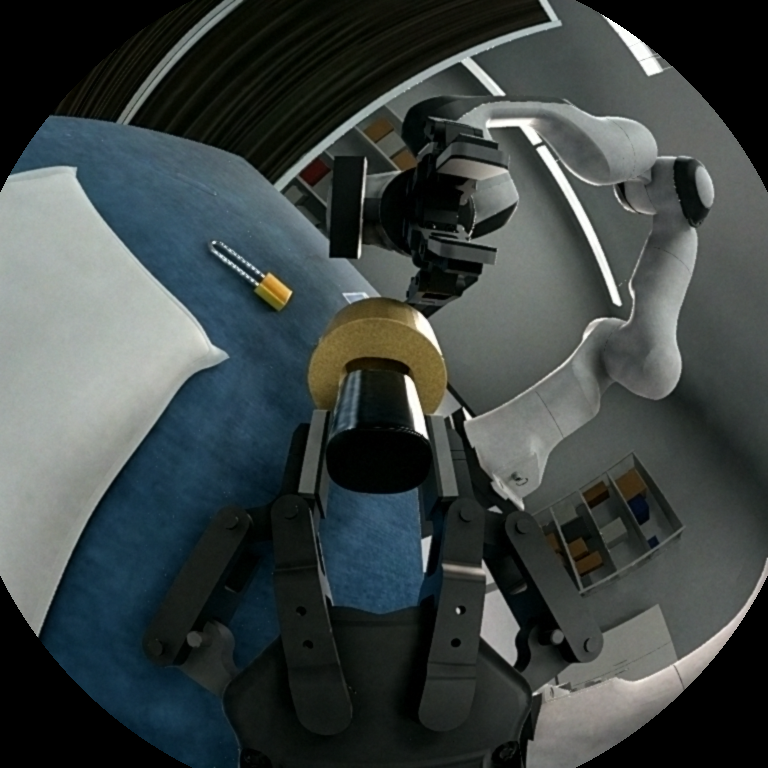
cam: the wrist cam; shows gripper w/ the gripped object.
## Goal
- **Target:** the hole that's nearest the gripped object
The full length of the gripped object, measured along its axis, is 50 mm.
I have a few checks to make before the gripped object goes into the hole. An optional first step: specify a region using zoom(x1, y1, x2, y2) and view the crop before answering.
zoom(270, 320, 470, 520)
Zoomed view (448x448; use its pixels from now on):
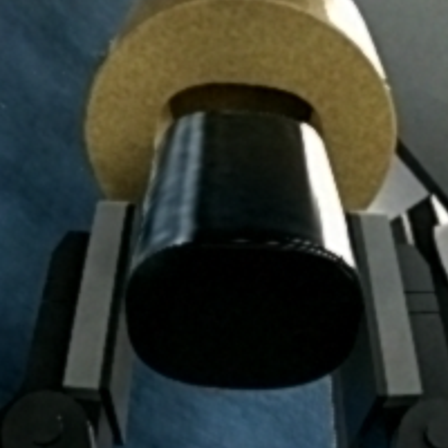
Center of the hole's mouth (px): [239, 147]
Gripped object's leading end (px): [239, 177]
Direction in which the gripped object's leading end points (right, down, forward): [-0.04, -0.42, 0.91]
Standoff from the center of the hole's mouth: 13.3 mm
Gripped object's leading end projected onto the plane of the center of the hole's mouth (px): [240, 145]
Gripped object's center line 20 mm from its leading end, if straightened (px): [236, 234]

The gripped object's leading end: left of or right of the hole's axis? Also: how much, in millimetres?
0.4 mm right

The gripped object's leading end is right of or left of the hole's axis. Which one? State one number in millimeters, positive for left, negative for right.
-0.4

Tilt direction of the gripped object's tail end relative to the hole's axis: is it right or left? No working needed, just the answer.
Right

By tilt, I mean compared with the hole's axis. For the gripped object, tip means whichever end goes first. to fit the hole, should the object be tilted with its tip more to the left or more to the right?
right

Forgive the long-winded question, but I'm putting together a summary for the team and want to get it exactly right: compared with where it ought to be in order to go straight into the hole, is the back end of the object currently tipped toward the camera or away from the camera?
Toward

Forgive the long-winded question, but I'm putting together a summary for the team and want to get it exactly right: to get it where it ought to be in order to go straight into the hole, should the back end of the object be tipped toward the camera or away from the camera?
Away
